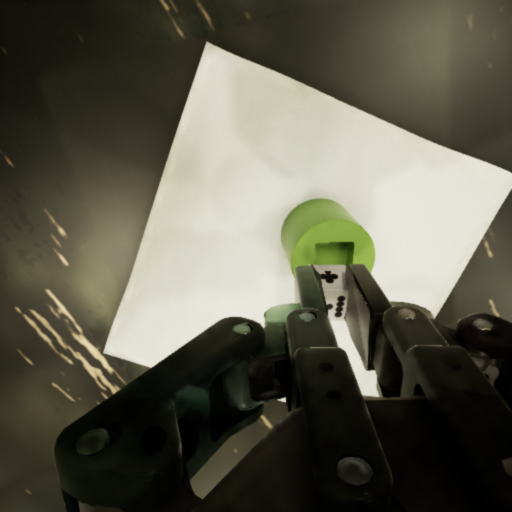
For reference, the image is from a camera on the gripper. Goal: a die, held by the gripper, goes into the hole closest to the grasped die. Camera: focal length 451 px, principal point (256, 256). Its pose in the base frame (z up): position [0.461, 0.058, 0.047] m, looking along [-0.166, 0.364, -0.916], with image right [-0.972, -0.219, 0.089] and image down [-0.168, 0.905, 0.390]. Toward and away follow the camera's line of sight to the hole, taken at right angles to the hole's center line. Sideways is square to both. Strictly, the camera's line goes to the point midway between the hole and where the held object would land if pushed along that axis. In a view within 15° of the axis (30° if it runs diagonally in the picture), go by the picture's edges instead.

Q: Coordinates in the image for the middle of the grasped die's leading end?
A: (323, 279)

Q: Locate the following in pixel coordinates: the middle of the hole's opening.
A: (333, 260)

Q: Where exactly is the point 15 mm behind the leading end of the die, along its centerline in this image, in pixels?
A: (329, 305)

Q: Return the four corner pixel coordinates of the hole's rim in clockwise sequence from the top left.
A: (315, 243), (354, 241), (351, 278), (313, 279)

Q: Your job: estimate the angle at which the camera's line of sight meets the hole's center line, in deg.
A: 28°

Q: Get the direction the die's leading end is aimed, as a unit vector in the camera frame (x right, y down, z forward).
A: [-0.02, -0.62, 0.79]

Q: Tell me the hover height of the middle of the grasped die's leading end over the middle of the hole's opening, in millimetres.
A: 17 mm

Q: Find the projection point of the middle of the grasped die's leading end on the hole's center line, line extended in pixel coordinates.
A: (344, 278)

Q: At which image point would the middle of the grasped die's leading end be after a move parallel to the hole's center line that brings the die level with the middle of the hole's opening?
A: (314, 261)

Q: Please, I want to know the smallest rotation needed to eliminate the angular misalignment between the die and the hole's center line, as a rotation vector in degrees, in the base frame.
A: [16, 0, 0]

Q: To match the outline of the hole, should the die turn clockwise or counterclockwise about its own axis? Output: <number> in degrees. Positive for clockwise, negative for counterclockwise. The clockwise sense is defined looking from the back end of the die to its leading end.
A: -1

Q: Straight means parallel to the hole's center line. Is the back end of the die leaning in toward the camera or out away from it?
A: away

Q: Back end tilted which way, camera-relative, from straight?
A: Away from the camera.

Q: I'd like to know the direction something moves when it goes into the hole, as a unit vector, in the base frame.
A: [0.00, 0.00, -1.00]

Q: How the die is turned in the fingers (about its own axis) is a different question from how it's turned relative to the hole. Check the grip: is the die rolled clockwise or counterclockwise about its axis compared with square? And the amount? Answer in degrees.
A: clockwise, 1°

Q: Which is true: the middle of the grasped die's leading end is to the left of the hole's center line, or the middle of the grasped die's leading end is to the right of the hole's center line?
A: left

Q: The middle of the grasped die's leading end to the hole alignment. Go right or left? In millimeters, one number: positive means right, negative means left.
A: 7

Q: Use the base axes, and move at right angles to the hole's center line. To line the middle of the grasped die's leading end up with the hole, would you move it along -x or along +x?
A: -x

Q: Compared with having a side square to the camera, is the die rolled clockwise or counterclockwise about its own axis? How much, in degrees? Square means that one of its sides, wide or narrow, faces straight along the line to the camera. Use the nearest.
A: clockwise, 15°

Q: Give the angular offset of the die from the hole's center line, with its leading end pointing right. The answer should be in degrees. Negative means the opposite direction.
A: 11

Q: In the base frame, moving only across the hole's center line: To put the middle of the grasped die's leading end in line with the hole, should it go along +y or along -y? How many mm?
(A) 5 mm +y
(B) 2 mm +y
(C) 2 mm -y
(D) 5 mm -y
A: C

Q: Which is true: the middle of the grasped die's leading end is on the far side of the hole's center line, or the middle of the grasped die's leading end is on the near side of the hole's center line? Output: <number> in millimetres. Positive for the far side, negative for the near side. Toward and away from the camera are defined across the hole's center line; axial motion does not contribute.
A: -4

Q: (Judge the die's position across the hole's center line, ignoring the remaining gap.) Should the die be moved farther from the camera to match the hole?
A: Yes
